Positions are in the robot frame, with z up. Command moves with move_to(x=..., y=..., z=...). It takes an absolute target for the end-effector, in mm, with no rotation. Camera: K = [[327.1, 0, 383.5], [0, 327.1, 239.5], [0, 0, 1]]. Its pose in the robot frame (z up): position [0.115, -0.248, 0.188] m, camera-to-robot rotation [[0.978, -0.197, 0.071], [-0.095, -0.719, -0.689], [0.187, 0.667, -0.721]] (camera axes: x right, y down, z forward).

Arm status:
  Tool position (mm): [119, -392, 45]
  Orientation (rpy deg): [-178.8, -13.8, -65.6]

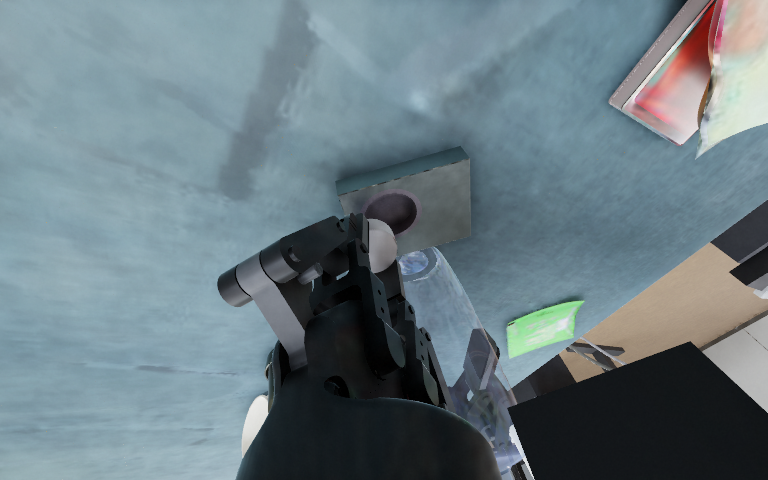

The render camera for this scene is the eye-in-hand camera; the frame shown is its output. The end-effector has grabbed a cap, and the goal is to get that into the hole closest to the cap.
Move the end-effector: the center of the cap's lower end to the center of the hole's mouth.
move_to(x=137, y=-388, z=30)
